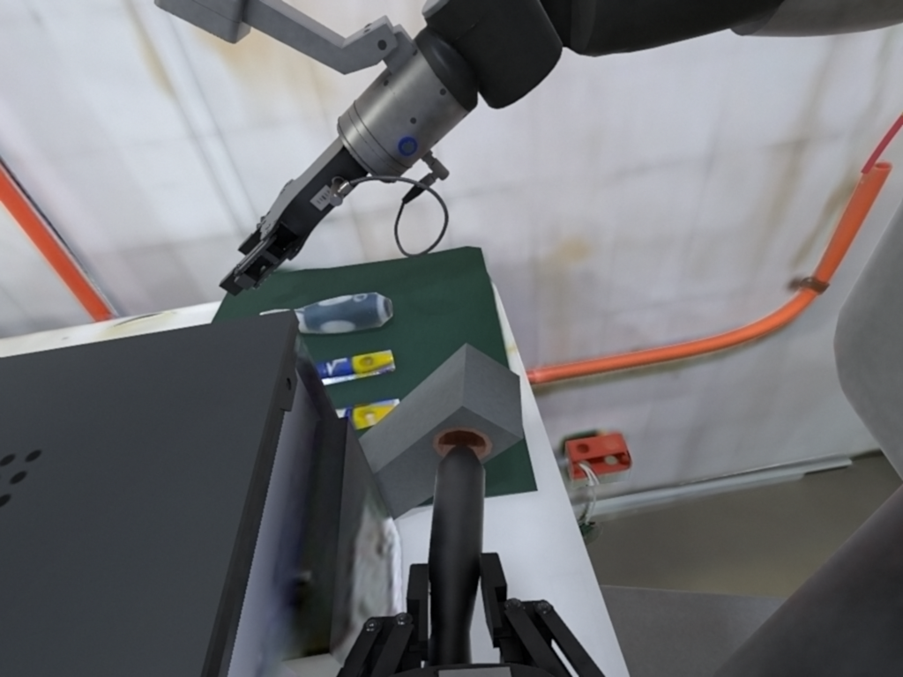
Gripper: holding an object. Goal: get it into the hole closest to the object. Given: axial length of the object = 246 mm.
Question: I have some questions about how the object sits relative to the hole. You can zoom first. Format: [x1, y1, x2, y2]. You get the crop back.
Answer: [320, 340, 580, 600]
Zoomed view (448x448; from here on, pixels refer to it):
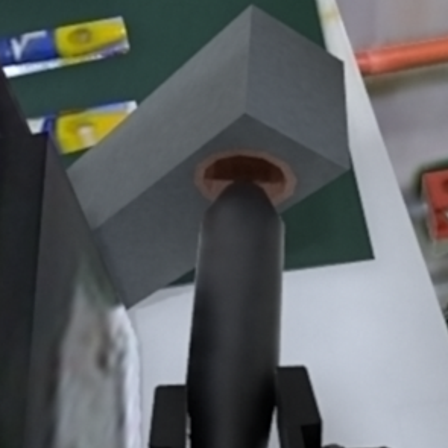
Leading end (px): [244, 195]
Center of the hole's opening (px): [244, 180]
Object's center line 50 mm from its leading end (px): [233, 369]
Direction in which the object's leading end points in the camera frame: [0.07, -0.66, 0.75]
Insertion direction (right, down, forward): [0.07, -0.67, 0.74]
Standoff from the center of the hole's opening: 1 mm
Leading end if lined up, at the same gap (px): [244, 184]
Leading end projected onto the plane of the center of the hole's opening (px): [244, 191]

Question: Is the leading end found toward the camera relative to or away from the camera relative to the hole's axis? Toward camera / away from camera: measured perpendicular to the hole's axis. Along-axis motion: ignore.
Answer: Away

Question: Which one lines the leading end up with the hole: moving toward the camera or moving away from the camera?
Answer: Toward

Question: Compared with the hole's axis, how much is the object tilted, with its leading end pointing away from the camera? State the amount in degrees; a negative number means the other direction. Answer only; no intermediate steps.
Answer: 0

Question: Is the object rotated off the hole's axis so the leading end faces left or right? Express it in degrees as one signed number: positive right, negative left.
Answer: 0
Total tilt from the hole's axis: 0°
